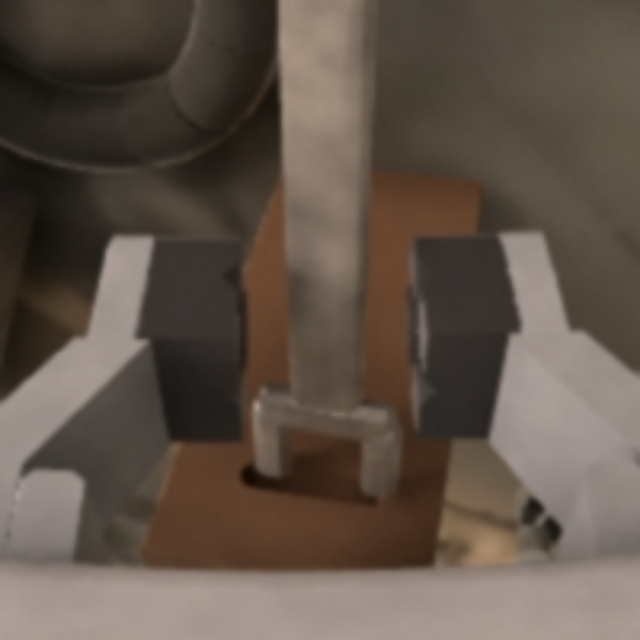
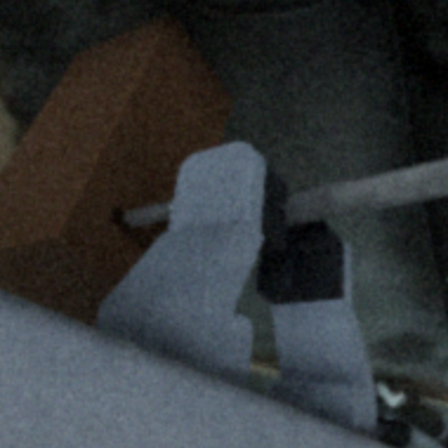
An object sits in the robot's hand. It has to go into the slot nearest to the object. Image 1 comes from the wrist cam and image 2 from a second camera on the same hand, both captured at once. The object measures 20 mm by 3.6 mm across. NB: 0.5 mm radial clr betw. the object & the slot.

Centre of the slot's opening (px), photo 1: (312, 484)
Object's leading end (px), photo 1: (326, 481)
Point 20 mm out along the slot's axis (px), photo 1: (309, 399)
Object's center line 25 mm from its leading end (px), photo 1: (326, 369)
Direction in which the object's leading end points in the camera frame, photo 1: [0.00, 0.85, 0.53]
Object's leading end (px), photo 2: (144, 238)
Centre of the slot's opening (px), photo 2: (137, 235)
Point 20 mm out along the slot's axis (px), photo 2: (199, 222)
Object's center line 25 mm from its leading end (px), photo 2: (224, 222)
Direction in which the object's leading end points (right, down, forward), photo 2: [-0.84, 0.20, 0.50]
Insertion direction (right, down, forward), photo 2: [-0.84, 0.19, 0.51]
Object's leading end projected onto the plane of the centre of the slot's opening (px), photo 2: (142, 238)
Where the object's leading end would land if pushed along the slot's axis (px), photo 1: (326, 484)

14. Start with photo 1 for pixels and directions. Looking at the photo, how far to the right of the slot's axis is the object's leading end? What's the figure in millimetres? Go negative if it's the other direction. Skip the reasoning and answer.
2.0

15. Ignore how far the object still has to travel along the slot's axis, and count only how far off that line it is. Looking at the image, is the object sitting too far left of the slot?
No

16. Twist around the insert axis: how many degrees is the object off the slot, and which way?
2°, clockwise

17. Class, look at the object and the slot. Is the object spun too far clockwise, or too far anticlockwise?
clockwise

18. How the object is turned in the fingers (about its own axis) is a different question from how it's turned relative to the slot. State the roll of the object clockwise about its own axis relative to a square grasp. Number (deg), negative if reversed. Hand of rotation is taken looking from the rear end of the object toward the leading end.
14

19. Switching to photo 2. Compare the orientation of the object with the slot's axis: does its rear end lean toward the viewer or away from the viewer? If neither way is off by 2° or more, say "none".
none
